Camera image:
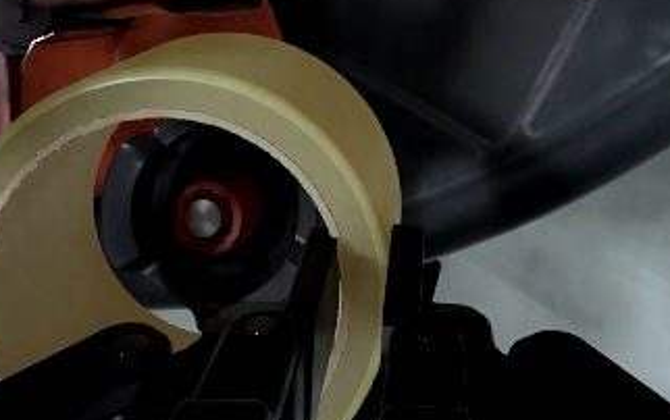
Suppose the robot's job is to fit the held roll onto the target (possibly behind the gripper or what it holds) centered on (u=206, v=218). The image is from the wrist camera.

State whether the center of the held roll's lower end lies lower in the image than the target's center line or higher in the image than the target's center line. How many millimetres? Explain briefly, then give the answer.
Leading end at (228, 203), target at (206, 218)
Gap along the axis ≈ 9.7 mm
Pushed straight on, it lands at (242, 193)
Its miss has a component of 26.1 px up in the image
Scale that way ≈ 3.45 px/mm
Offset = 26.1 / 3.45 = 7.6 mm
So: 7.6 mm higher
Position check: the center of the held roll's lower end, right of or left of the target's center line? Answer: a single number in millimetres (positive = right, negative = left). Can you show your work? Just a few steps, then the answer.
Leading end at (228, 203), target at (206, 218)
Gap along the axis ≈ 9.7 mm
Pushed straight on, it lands at (242, 193)
Its miss has a component of 34.7 px right
Scale that way ≈ 3.2 px/mm
Offset = 34.7 / 3.2 = 10.8 mm
So: 10.8
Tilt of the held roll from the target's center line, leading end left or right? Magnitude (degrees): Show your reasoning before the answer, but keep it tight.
Leading end at (228, 203)
30 mm back along its center line: (191, 254)
If it were straight, that would be at (176, 241)
The difference has a component of 15.0 px right
At about 3.95 px/mm, that's 15.0 / 3.95 = 3.8 mm
Its tail end leans asin(3.8 / 30) = 7° that way, so its leading end points left
So: 7° left
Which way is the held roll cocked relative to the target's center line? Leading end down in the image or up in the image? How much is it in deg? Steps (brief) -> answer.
Leading end at (228, 203)
30 mm back along its center line: (191, 254)
If it were straight, that would be at (176, 241)
The difference has a component of 13.2 px down in the image
At about 4.31 px/mm, that's 13.2 / 4.31 = 3.1 mm
Its tail end leans asin(3.1 / 30) = 6° that way, so its leading end points up in the image
So: 6° up
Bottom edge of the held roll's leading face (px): (229, 373)
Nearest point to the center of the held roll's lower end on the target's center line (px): (191, 229)
